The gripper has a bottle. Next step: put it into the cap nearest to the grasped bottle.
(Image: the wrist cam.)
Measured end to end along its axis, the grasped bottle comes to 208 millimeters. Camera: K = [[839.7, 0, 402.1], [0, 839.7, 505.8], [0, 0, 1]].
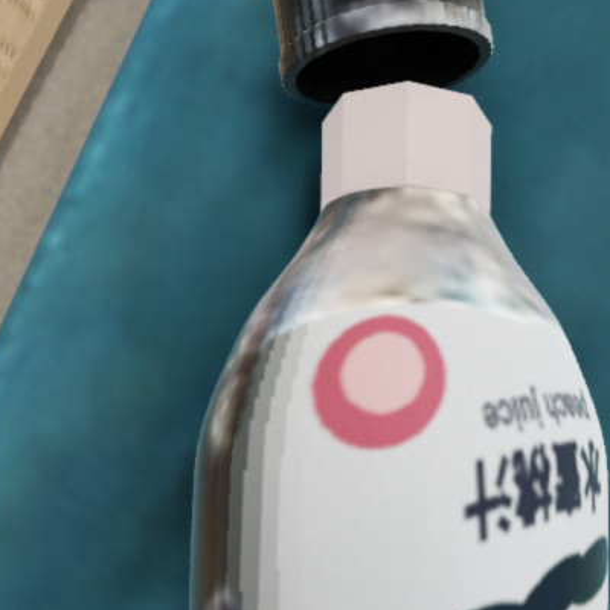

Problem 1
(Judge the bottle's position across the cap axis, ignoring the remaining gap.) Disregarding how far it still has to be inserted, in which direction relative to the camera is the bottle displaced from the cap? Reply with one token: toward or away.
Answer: away
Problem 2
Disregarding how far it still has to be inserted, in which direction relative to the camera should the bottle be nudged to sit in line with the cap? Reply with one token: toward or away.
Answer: toward
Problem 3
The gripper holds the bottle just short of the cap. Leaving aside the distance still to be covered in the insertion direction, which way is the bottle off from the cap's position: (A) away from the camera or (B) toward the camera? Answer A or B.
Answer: A
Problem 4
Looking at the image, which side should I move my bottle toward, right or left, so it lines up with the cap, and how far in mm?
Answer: Left, 2 mm
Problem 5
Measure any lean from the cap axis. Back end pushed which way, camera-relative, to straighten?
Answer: Away from the camera.
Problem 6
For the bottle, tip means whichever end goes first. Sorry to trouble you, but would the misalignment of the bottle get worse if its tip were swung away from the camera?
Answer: Yes
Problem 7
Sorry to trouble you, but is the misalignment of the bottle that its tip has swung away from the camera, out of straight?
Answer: Yes
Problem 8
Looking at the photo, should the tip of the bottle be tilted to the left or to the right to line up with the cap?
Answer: To the left.
